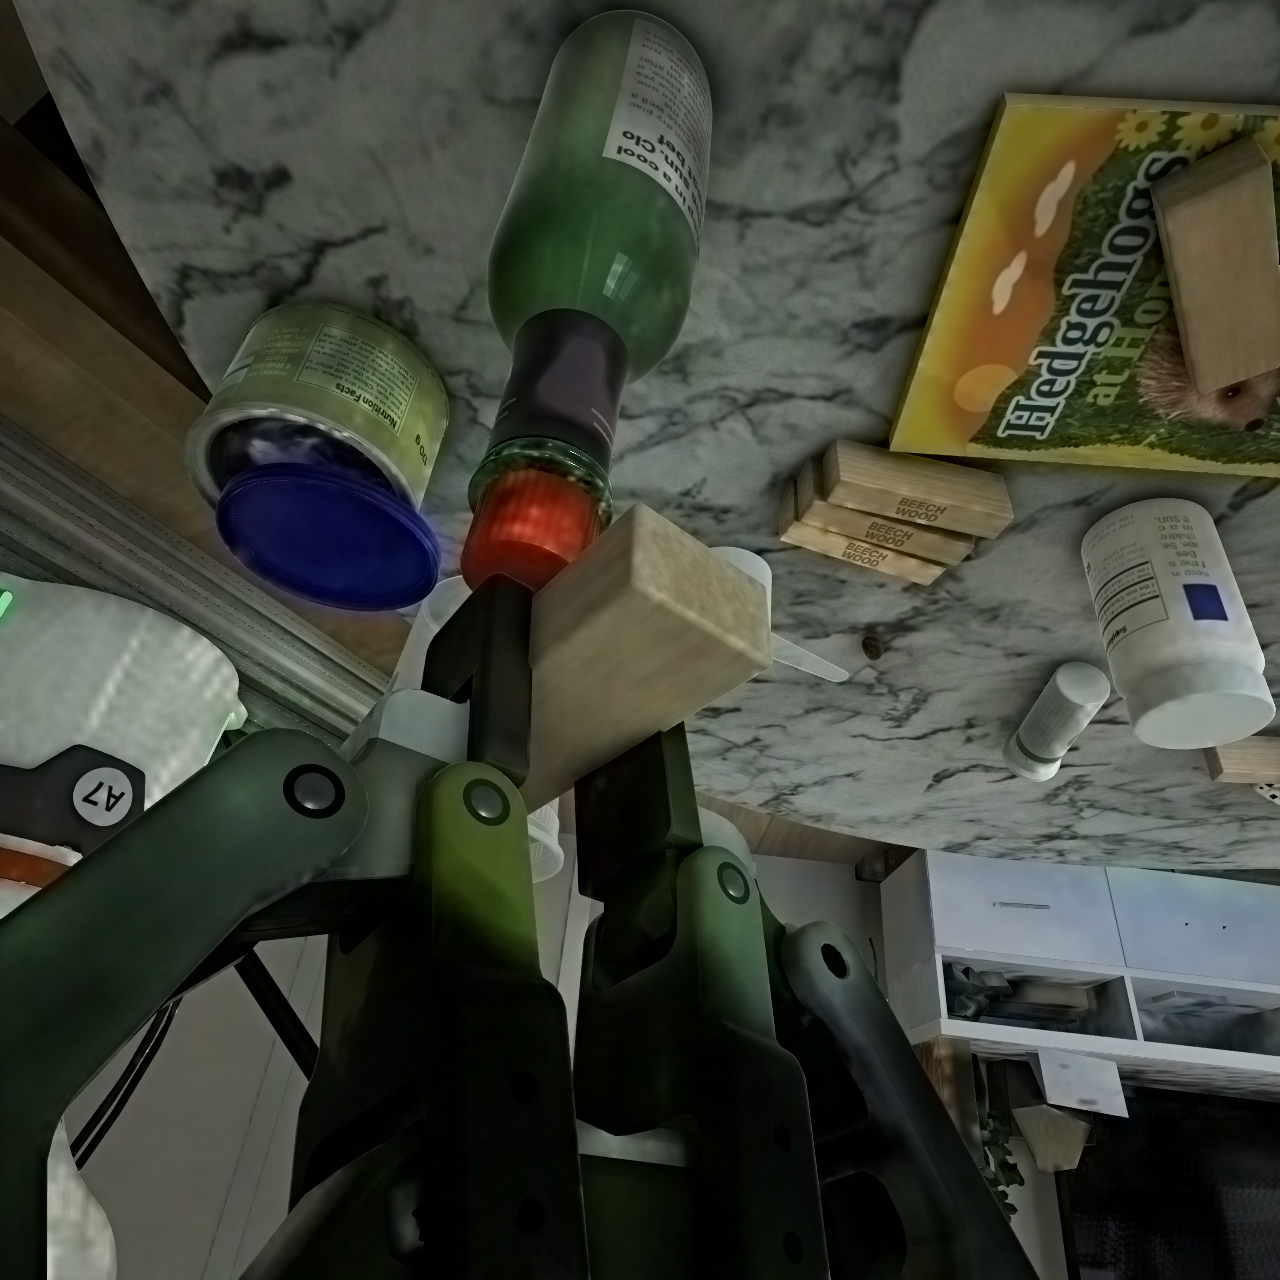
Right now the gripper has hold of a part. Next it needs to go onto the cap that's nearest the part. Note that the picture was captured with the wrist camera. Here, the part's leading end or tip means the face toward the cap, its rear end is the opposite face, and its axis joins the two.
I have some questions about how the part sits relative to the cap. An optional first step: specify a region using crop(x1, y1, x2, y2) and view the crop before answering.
crop(340, 430, 840, 930)
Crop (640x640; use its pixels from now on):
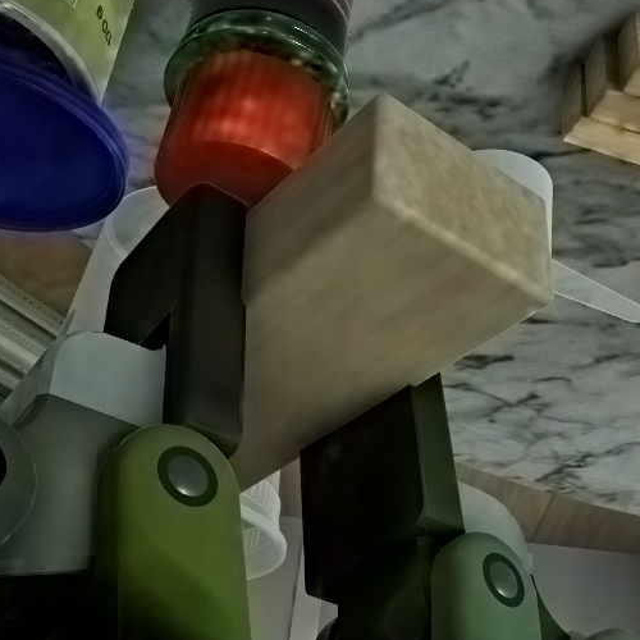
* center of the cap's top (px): [234, 194]
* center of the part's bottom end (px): [273, 298]
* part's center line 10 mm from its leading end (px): [265, 362]
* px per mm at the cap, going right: 7.3
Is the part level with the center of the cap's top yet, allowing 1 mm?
no
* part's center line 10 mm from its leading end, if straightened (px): [260, 366]
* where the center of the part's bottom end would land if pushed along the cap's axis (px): [290, 202]
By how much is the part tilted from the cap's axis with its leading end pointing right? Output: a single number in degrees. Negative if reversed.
-2
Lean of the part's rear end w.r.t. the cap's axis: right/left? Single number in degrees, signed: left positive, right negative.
-2
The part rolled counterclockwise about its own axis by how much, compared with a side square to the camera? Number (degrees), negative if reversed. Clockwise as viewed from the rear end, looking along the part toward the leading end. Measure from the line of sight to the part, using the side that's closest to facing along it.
-31
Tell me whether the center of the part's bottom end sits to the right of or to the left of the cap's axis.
right
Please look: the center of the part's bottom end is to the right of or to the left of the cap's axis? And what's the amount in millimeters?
7.7 mm right
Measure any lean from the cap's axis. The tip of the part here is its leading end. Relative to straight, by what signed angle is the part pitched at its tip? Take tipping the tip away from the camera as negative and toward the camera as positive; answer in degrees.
-6°
